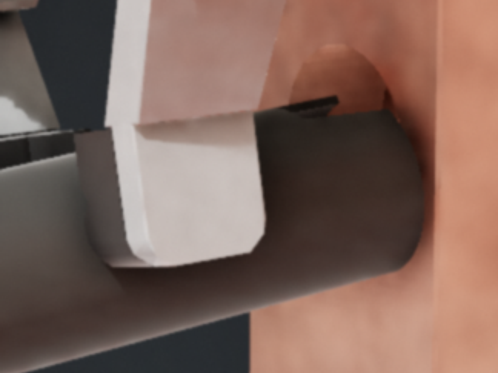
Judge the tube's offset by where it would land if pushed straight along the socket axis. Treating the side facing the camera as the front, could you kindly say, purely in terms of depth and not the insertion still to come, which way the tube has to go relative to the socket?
Toward the back
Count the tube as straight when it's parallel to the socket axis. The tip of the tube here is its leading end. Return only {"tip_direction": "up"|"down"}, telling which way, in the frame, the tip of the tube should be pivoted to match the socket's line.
{"tip_direction": "down"}
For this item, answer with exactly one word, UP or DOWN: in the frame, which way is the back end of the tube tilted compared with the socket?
DOWN
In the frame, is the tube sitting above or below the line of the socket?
Below
